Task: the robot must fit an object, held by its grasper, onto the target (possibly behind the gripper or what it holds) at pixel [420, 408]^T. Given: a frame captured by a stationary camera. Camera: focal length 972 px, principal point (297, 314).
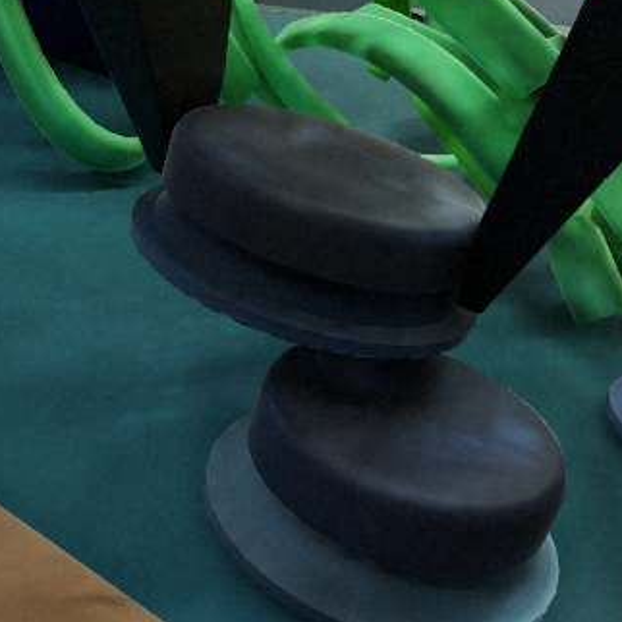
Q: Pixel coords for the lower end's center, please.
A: (303, 268)

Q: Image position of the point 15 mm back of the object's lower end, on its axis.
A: (332, 180)

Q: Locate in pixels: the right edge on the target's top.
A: (570, 459)

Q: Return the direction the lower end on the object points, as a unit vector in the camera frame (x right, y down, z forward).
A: [-0.29, 0.87, 0.41]

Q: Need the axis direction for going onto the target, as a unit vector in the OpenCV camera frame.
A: [-0.26, 0.86, 0.43]

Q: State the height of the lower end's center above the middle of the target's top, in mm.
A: 9 mm

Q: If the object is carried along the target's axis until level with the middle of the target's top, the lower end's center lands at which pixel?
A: (289, 315)

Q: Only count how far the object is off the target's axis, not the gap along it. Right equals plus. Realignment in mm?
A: 24 mm

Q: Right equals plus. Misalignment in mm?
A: -24 mm

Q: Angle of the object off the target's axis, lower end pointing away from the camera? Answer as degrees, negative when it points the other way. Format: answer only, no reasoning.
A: -1

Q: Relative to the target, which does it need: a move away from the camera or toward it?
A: toward

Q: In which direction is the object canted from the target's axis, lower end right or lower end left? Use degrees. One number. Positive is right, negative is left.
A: -1
